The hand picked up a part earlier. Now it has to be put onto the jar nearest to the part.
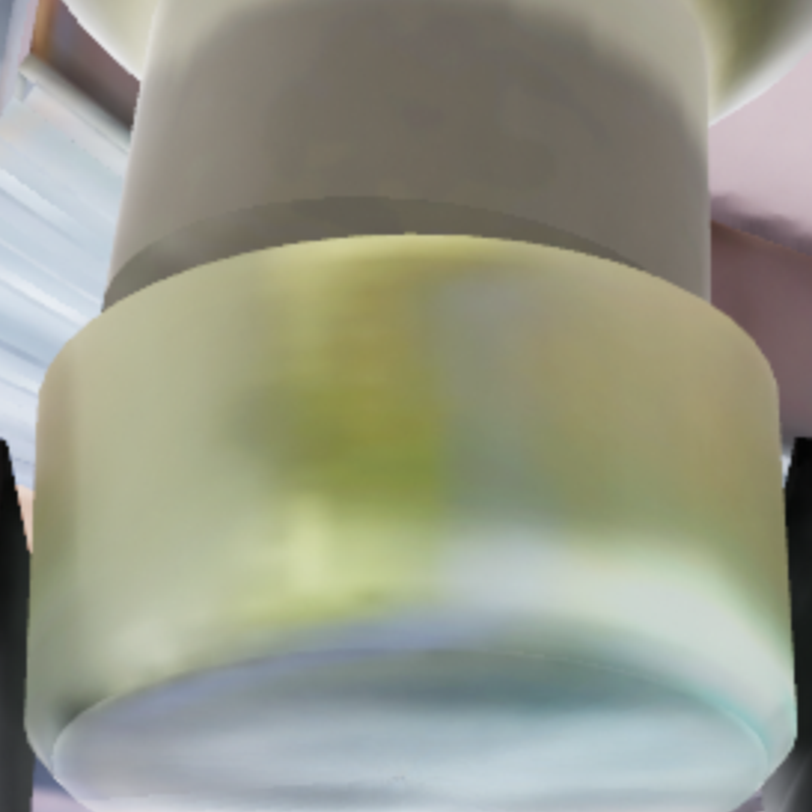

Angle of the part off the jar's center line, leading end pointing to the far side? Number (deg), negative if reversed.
0.8
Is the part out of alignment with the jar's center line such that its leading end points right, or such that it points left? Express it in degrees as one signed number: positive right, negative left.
-5.2
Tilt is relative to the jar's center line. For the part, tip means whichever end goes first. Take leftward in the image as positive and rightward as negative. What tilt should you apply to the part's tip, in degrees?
-5.2°
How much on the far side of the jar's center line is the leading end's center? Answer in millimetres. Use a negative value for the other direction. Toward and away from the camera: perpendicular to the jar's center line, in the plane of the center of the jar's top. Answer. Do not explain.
3
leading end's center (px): (401,432)
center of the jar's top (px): (399,356)
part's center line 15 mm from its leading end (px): (406,652)
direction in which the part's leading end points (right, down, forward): [0.03, -0.90, 0.44]
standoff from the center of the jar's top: 4 mm
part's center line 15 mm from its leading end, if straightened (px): (383,652)
